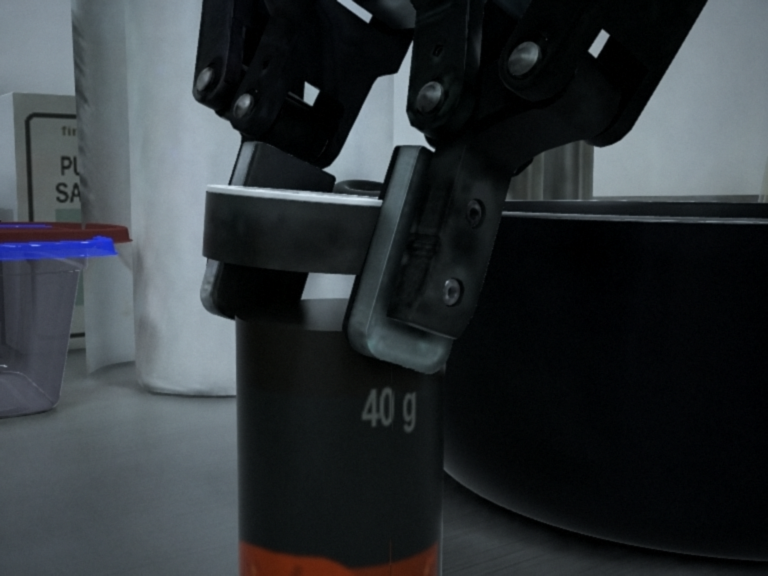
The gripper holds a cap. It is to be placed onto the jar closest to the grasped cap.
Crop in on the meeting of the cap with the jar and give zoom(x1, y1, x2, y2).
zoom(90, 50, 520, 480)
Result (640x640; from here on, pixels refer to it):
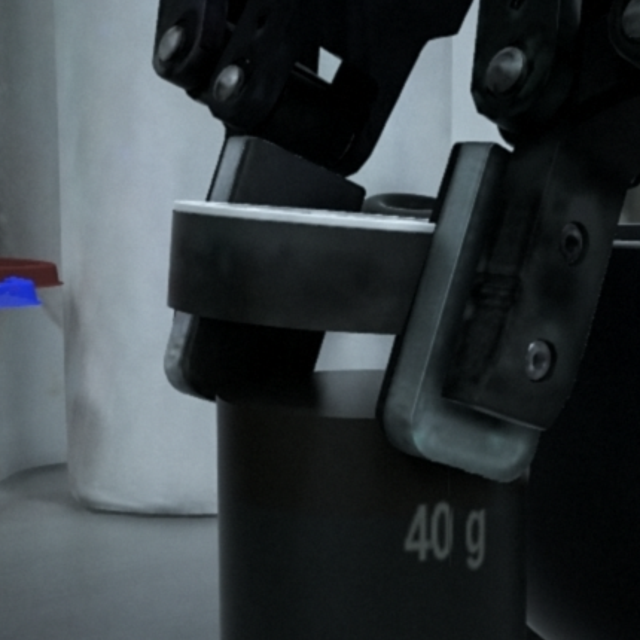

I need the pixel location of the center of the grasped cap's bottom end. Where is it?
(328, 315)

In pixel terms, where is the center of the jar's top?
(374, 389)

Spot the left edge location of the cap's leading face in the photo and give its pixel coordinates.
(167, 302)

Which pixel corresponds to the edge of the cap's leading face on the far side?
(330, 302)

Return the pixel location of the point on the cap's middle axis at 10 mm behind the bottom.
(334, 237)

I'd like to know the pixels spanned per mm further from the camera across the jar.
1.1

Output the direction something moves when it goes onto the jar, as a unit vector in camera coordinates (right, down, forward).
[-0.01, 0.99, 0.12]

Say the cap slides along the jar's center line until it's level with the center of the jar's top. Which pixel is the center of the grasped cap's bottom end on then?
(328, 390)

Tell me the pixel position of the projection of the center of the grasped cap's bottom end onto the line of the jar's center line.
(374, 314)

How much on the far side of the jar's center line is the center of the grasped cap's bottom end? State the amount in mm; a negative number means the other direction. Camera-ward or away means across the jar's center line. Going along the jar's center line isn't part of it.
-0.4

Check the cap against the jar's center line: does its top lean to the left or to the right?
Right

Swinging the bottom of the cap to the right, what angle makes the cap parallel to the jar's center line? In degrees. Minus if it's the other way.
4
